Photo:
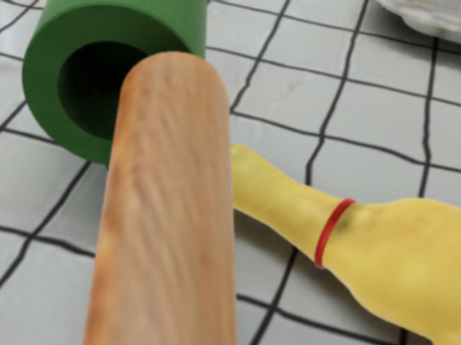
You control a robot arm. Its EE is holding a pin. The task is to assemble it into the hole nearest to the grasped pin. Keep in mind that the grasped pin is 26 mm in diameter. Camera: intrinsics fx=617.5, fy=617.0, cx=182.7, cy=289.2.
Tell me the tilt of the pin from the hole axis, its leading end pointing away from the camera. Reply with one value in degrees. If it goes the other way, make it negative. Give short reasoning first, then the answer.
Leading end at (174, 99)
50 mm back along its center line: (165, 251)
If it were straight, that would be at (161, 246)
The difference has a component of 5.0 px further from the camera
At about 3.78 px/mm, that's 5.0 / 3.78 = 1.3 mm
Its tail end leans asin(1.3 / 50) = 1° that way, so its leading end points nearer to the camera
Final answer: -1
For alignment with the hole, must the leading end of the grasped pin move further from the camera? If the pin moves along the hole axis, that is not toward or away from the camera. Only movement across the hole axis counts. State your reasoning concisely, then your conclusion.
Leading end at (174, 99), hole at (113, 94)
Gap along the axis ≈ 14.0 mm
Pushed straight in, it lands at (177, 69)
Its miss has a component of 36.4 px nearer to the camera
Scale that way ≈ 3.47 px/mm
Offset = 36.4 / 3.47 = 10.5 mm
Final answer: Yes
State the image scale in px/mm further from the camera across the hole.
3.3
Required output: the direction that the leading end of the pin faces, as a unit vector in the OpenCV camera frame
[0.03, -0.77, 0.64]
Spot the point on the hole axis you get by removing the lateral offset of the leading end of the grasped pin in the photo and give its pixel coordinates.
(106, 124)
